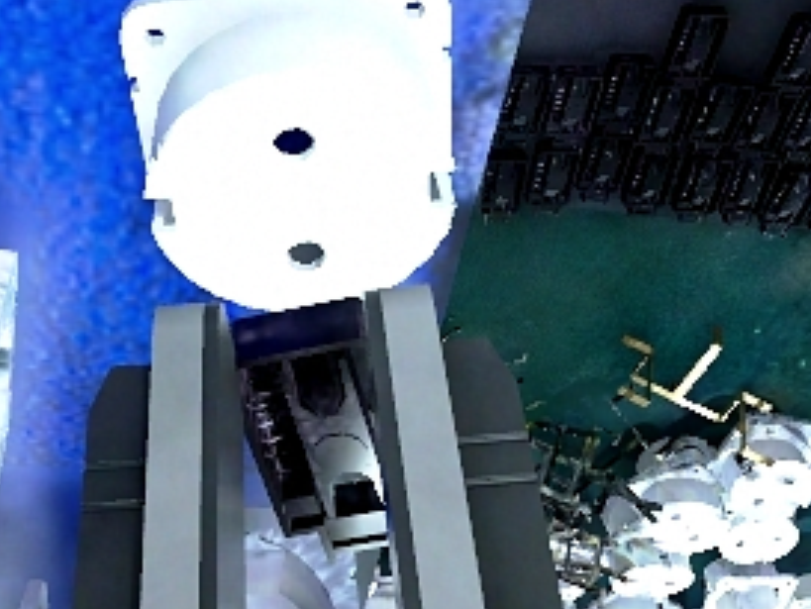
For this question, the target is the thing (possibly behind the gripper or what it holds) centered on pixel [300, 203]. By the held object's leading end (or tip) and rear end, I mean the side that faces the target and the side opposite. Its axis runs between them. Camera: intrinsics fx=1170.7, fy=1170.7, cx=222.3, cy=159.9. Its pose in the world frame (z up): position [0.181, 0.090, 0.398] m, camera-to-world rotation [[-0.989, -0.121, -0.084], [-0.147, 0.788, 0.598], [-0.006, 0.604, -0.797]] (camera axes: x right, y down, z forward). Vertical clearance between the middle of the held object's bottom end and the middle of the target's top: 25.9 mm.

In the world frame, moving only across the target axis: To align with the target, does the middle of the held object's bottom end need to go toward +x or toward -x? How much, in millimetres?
+x, 4.3 mm
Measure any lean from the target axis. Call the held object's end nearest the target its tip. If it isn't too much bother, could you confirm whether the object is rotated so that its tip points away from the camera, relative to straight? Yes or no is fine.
Yes
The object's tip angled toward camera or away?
away
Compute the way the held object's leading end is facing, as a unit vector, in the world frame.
[-0.04, 0.08, -1.00]
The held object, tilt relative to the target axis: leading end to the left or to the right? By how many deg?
right, 1°
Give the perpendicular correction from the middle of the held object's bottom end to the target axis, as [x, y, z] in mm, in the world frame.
[4.3, -10.9, 0.0]
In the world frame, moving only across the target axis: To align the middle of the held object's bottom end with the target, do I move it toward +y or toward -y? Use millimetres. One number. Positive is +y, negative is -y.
-10.9
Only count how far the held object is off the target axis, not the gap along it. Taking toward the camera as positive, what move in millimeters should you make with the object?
11.6 mm
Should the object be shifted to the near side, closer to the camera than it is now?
Yes
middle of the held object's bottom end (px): [328, 411]
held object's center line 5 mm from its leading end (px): [330, 441]
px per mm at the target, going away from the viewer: 5.8
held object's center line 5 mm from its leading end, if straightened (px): [331, 444]
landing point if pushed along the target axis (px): [316, 266]
